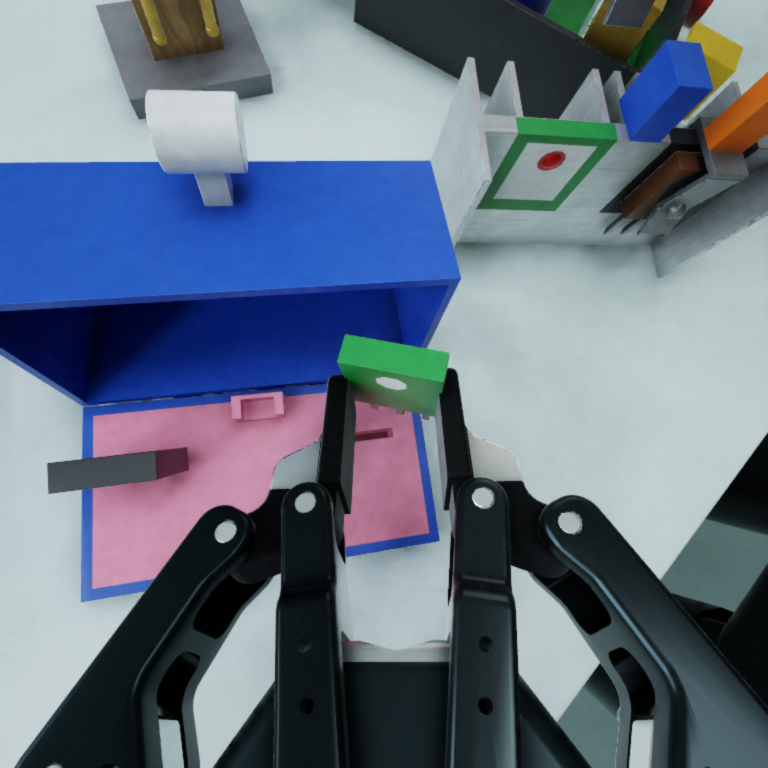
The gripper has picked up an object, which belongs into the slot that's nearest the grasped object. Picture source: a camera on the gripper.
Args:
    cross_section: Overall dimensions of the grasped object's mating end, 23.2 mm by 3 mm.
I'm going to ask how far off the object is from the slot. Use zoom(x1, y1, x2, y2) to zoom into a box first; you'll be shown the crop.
zoom(320, 300, 530, 510)
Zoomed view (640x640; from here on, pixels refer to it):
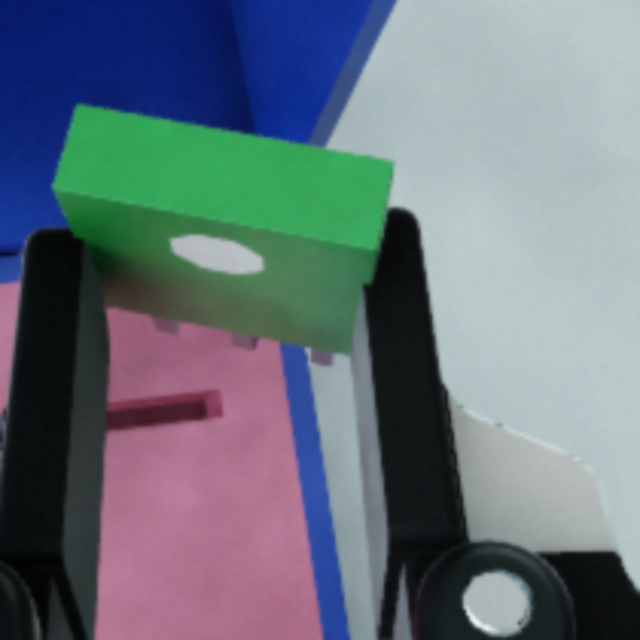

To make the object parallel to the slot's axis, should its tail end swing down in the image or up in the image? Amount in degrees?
8° down

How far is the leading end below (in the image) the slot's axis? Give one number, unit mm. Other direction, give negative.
-6.9

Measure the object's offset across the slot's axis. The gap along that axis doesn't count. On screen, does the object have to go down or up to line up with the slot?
Down

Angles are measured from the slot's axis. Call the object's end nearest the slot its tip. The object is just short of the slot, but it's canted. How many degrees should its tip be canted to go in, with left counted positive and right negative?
+13°

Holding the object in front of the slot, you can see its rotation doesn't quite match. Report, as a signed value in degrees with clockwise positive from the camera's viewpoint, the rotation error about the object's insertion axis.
+21 degrees

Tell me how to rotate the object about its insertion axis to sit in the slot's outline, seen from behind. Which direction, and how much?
Counterclockwise, 21 degrees

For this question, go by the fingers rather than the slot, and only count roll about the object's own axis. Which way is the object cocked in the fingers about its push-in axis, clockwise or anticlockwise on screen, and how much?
clockwise, 15°

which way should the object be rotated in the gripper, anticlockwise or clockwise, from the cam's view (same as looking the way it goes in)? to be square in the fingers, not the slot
anticlockwise

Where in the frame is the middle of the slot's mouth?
(136, 413)

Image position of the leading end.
(247, 346)

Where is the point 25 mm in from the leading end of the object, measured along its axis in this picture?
(237, 281)

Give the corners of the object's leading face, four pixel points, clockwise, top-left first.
(167, 322), (331, 356), (328, 370), (164, 336)

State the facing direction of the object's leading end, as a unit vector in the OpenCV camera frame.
[0.08, 0.35, 0.93]

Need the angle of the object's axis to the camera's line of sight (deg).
17

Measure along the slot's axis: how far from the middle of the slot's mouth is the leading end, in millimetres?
Can't tell exactly when looking along the axis: about 16 to 35 mm. A side view would settle it.

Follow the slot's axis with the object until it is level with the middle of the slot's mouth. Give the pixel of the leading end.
(221, 366)

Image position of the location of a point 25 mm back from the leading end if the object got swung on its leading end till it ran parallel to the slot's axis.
(290, 311)
